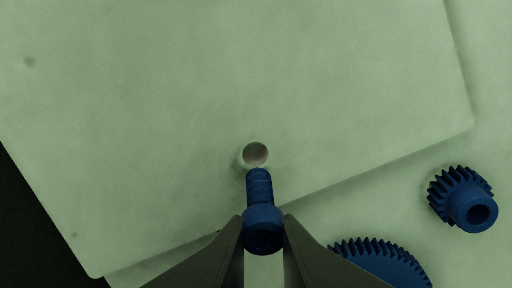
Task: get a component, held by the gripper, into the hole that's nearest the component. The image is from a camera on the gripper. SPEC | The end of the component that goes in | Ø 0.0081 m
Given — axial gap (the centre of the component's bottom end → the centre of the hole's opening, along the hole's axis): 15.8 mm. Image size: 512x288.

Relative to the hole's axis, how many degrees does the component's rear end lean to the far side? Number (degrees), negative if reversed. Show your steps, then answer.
Leading end at (258, 177)
20 mm back along its center line: (262, 219)
If it were straight, that would be at (263, 207)
The difference has a component of 12.4 px to the far side
At about 3.14 px/mm, that's 12.4 / 3.14 = 3.9 mm
Its rear end leans asin(3.9 / 20) = 11° that way, so its leading end points to the near side
Answer: 11
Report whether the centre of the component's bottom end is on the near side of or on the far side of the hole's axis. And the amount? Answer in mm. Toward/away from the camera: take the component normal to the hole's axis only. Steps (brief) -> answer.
Leading end at (258, 177), hole at (255, 154)
Gap along the axis ≈ 15.8 mm
Pushed straight in, it lands at (255, 158)
Its miss has a component of 4.2 px to the far side
Scale that way ≈ 2.67 px/mm
Offset = 4.2 / 2.67 = 1.6 mm
Answer: 1.6 mm to the far side
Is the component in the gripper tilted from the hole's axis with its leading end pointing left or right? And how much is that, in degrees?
3 deg right
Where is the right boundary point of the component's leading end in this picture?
(271, 176)
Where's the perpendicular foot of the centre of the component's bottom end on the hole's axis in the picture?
(258, 173)
